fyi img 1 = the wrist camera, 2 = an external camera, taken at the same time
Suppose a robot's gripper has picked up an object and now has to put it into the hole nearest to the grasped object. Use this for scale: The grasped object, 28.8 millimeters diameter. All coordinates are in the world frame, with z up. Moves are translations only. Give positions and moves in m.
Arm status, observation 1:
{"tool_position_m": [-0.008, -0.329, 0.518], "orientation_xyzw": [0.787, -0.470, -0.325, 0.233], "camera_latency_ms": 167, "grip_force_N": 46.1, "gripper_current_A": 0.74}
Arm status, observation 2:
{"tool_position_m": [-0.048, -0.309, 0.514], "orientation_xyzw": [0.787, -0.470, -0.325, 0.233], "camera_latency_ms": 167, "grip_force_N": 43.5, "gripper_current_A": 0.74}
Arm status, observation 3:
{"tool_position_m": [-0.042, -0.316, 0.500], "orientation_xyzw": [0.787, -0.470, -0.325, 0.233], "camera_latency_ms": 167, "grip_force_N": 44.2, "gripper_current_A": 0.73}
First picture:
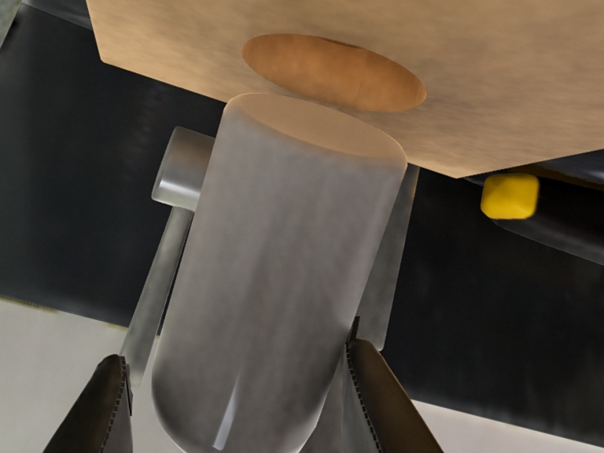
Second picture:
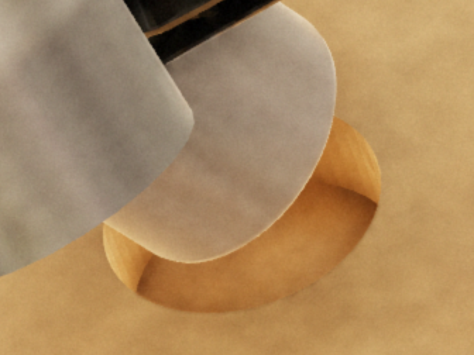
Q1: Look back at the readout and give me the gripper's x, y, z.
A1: [-0.042, -0.316, 0.500]
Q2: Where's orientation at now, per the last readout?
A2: [0.787, -0.470, -0.325, 0.233]
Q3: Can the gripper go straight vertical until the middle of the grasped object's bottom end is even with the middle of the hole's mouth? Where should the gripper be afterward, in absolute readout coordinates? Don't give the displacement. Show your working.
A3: Now at [-0.042, -0.316, 0.500]
Move by [0.000, 0.000, -0.008]
x: -0.042 + 0.000 = -0.042
y: -0.316 + 0.000 = -0.316
z: 0.500 - 0.008 = 0.492
Final answer: [-0.042, -0.316, 0.492]
